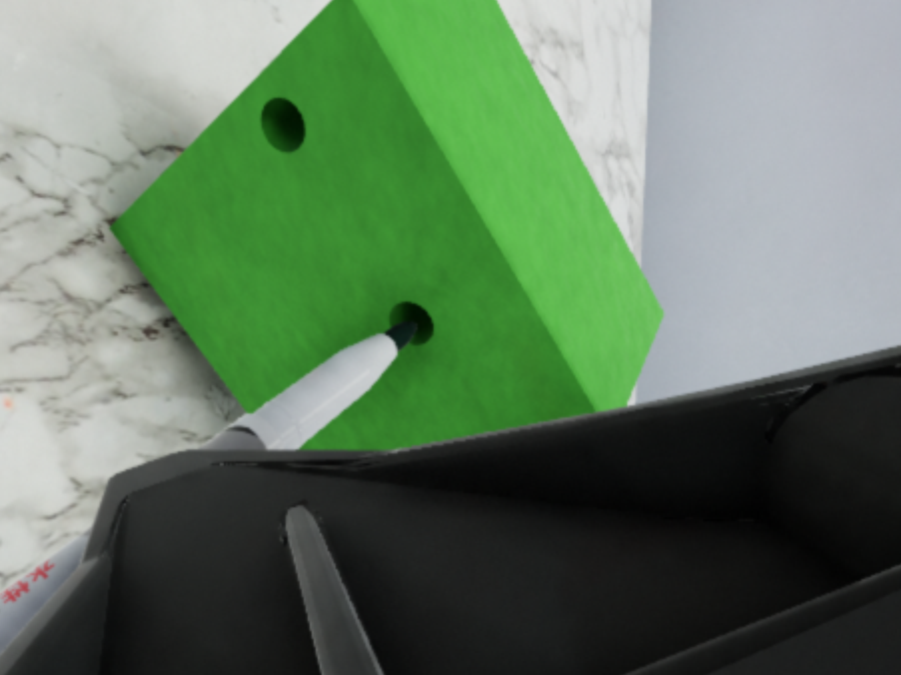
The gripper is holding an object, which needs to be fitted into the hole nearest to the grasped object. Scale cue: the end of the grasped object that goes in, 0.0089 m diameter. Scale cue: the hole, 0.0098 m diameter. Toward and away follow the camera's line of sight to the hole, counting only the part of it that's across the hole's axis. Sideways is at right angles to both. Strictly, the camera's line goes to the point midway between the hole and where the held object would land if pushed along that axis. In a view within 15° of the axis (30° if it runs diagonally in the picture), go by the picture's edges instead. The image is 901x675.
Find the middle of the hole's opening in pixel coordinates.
(411, 323)
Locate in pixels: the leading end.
(414, 324)
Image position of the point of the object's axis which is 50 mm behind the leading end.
(219, 473)
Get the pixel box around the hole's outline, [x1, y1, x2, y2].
[389, 301, 433, 344]
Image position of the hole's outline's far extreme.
(398, 337)
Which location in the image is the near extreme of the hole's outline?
(424, 308)
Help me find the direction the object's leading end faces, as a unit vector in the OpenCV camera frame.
[0.68, -0.54, 0.50]
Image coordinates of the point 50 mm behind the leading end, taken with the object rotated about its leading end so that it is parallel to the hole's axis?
(269, 489)
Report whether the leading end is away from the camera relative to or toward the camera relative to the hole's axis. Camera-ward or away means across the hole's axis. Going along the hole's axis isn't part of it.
Toward
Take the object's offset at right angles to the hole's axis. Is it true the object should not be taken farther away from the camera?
No
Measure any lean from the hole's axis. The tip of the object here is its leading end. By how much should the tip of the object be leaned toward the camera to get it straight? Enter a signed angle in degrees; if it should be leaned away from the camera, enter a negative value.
-9°
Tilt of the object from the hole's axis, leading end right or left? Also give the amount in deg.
Right, 9°
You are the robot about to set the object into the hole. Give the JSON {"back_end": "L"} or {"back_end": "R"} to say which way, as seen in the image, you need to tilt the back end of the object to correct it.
{"back_end": "R"}
